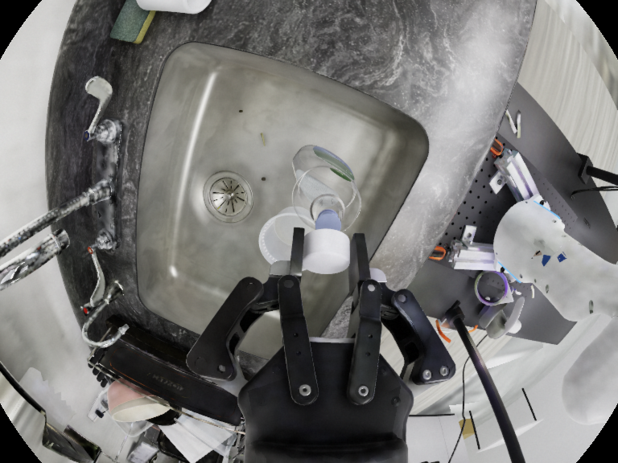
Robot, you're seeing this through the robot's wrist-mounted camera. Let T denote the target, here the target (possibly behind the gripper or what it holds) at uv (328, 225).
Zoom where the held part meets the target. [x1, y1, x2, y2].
[270, 200, 370, 300]
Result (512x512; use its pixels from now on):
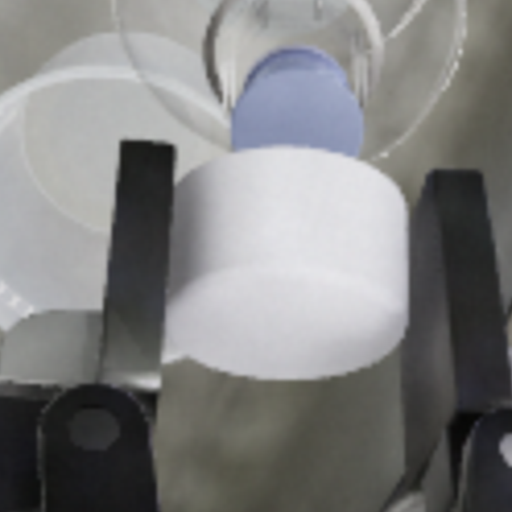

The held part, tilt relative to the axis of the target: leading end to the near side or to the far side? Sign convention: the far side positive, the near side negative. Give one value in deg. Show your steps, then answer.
If it were straight, the held part would be seen about 28° from end-on
It's seen about 59° from end-on
Its back end leans 59 - 28 = 31° to the far side, so its leading end points to the near side
=> -31
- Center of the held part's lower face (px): [285, 213]
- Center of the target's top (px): [297, 131]
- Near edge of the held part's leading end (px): [279, 145]
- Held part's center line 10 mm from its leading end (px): [284, 279]
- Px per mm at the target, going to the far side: 6.0
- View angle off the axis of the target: 24°
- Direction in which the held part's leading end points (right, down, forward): [0.05, -0.83, 0.55]
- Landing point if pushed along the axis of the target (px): [283, 130]
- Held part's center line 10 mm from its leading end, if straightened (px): [286, 250]
